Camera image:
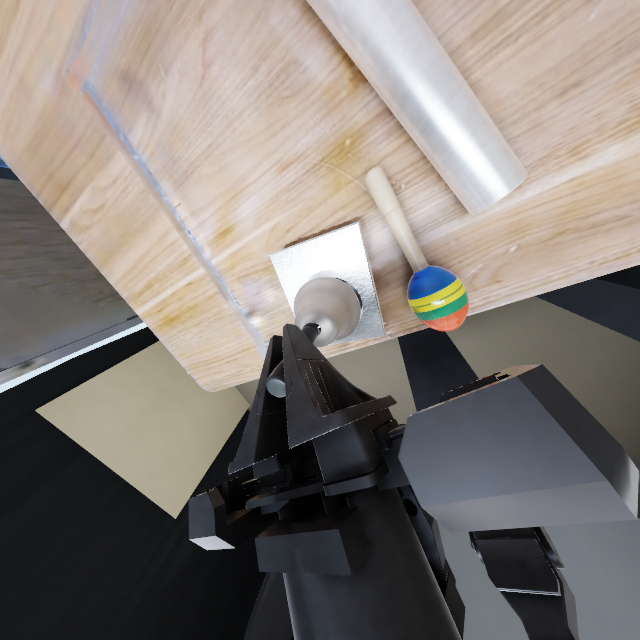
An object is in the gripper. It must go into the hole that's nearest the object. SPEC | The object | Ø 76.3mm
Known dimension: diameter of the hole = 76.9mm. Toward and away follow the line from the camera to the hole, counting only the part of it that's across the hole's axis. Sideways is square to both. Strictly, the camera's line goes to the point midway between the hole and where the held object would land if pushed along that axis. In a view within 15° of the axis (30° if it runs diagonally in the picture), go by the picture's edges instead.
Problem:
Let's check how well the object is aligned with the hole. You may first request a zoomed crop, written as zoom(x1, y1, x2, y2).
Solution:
zoom(250, 250, 480, 480)
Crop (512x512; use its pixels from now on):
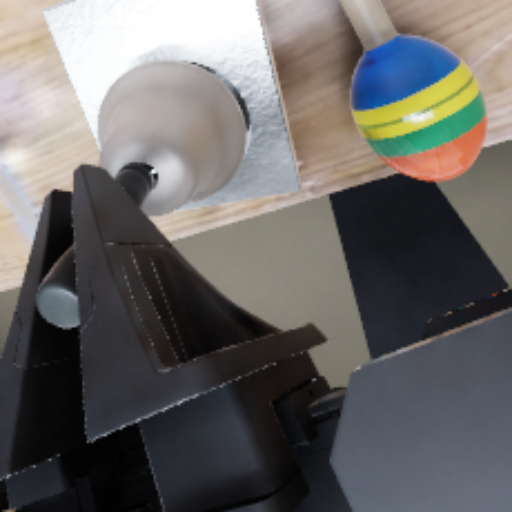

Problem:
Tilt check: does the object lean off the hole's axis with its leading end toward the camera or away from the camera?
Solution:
away

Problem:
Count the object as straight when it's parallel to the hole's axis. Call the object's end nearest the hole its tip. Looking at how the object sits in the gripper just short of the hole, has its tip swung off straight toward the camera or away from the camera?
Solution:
Its tip has swung 3° away from the camera.

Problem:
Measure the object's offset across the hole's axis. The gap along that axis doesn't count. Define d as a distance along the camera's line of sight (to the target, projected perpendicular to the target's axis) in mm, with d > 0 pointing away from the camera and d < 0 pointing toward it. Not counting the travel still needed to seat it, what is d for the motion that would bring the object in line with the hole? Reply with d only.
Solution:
5.4

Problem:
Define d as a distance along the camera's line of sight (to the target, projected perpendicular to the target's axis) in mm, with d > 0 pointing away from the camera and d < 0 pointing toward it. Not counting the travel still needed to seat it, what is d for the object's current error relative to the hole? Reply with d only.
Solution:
-5.4

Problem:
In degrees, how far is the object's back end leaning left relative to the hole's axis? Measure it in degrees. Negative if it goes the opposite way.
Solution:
3

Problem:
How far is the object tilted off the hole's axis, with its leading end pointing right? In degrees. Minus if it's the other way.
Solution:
3
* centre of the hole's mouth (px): [180, 129]
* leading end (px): [169, 135]
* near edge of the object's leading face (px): [201, 66]
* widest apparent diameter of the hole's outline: 138 px
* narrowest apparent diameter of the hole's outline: 126 px
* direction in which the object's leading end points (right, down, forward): [0.25, -0.37, 0.89]

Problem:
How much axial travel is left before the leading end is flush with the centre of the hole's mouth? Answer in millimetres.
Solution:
Can't tell exactly at this size: about 8 to 33 mm. A closer look would settle it.
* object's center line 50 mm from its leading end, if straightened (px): [146, 183]
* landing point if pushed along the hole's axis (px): [177, 118]
